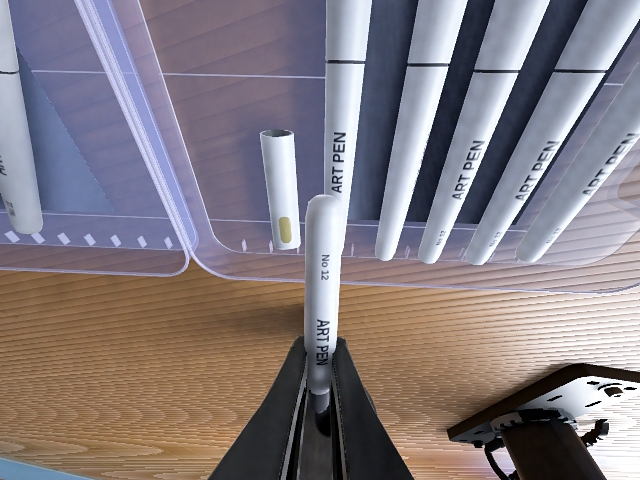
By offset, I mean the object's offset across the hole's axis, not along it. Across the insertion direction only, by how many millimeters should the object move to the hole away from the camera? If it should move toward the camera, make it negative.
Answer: -2 mm
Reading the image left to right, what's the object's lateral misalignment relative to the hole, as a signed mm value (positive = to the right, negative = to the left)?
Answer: -5 mm
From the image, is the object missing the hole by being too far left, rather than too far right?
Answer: Yes
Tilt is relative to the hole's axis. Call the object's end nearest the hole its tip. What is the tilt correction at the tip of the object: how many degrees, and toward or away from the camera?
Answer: 9° away from the camera
